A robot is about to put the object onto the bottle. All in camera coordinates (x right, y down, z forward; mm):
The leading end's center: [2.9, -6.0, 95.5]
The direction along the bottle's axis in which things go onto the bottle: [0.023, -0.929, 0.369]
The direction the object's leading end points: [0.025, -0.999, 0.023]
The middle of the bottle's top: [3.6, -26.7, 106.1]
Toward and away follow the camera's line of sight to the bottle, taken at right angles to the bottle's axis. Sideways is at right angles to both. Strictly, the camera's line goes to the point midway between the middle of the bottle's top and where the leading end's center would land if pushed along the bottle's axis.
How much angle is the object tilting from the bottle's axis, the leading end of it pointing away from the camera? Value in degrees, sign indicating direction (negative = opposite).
-20.4

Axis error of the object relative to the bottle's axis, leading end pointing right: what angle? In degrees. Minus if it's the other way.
0.6

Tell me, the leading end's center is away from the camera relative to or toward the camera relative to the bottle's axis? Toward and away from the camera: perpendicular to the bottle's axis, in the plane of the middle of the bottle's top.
toward
